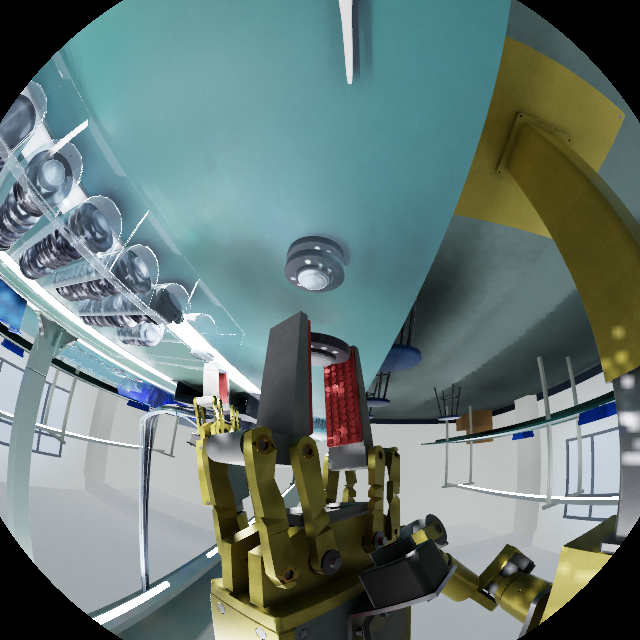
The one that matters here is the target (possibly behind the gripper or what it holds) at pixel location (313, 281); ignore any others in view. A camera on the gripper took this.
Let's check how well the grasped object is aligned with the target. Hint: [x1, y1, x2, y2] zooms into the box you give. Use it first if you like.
[220, 230, 370, 380]
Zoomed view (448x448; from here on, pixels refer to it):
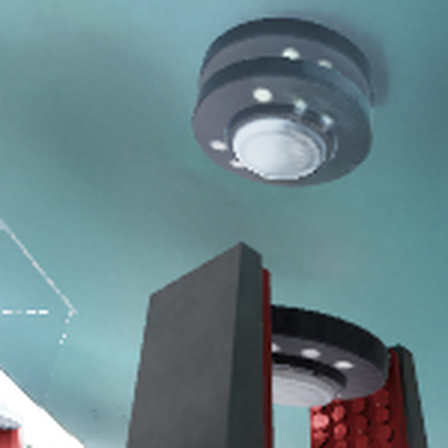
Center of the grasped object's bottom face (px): (292, 343)
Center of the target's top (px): (278, 155)
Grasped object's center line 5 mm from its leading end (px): (288, 368)
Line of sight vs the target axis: 54°
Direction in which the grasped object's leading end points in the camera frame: [0.15, -0.89, 0.42]
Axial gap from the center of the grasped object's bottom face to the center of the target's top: 35 mm
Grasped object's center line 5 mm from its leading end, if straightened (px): (289, 368)
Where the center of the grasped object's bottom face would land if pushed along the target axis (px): (308, 188)

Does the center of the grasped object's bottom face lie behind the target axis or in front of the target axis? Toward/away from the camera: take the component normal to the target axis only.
Behind

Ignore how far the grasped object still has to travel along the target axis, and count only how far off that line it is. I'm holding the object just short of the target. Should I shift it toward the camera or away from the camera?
I should shift it toward the camera.

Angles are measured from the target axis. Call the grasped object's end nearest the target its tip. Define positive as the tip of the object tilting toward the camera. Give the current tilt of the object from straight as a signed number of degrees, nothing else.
3

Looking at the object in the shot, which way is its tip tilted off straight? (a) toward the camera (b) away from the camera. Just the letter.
a

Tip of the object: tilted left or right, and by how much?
Right by 3°

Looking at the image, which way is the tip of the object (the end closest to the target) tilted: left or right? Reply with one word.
right
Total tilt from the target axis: 4°
